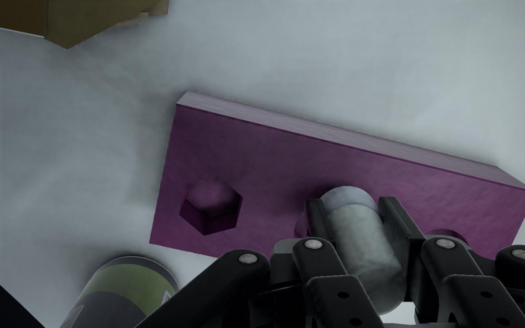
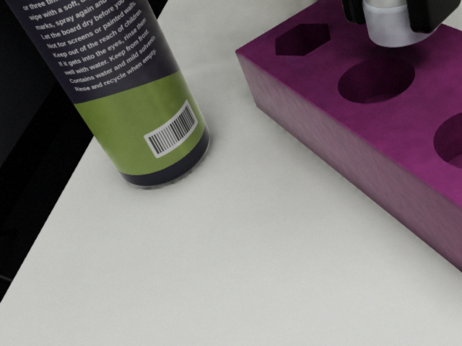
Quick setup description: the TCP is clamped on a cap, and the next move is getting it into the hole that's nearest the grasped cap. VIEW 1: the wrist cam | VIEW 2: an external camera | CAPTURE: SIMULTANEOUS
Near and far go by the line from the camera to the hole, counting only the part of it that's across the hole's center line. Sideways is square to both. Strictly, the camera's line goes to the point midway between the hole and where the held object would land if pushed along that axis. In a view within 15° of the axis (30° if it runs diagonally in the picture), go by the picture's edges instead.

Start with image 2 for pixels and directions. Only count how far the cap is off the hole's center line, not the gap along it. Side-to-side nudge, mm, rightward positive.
-13.1 mm
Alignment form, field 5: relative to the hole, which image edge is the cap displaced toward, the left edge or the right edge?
Right edge
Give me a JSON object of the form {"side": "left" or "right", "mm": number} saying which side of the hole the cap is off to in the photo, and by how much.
{"side": "right", "mm": 13.1}
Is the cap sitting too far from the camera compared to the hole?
Yes
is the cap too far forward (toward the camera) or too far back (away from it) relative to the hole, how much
too far back, 8.2 mm
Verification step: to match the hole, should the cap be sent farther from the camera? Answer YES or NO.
NO
